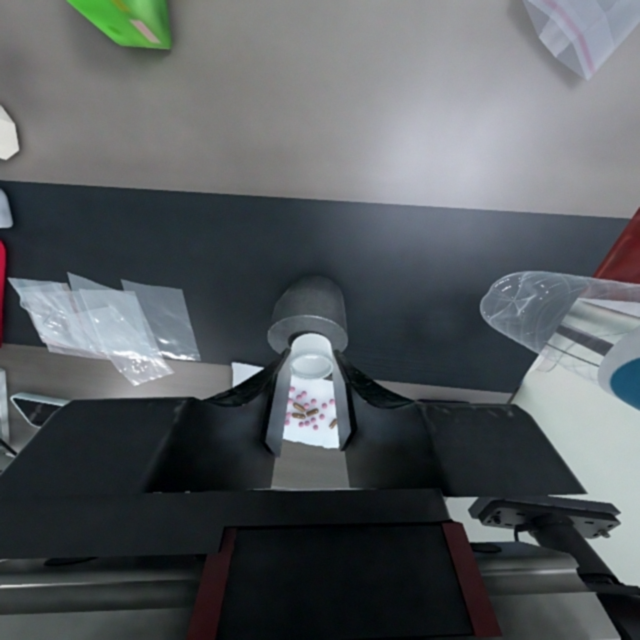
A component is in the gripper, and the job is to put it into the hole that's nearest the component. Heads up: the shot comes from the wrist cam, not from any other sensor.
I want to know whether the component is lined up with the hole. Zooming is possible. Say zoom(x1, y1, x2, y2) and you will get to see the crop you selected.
zoom(250, 300, 350, 400)
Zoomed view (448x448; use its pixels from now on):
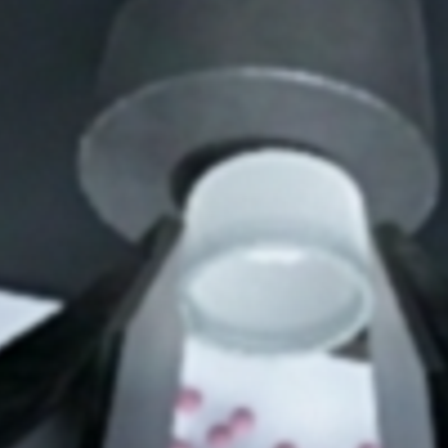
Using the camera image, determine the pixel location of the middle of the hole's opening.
[259, 191]
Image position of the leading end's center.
[275, 207]
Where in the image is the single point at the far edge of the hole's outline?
[257, 239]
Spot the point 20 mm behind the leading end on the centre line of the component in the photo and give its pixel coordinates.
[273, 301]
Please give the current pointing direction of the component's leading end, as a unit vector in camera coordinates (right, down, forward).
[-0.02, -0.65, 0.76]
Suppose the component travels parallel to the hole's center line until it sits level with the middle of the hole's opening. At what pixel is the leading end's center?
[276, 191]
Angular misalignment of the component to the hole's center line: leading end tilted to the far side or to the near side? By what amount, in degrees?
Far side, 8°
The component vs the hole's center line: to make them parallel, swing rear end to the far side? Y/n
Yes
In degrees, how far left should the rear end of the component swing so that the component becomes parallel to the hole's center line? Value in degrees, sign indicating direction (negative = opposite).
1
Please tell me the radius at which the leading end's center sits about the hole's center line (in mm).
3.0 mm
